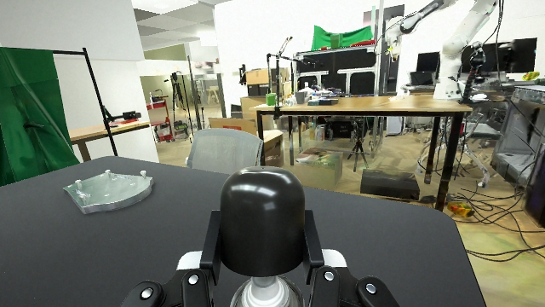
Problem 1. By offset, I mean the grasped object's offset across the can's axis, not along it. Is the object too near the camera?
No

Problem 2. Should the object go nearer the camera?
Yes

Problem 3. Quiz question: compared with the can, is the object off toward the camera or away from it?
Away from it

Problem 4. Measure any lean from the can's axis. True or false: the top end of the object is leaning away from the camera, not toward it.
True

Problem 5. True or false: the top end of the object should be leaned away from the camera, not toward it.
False

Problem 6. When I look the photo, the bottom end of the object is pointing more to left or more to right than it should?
left
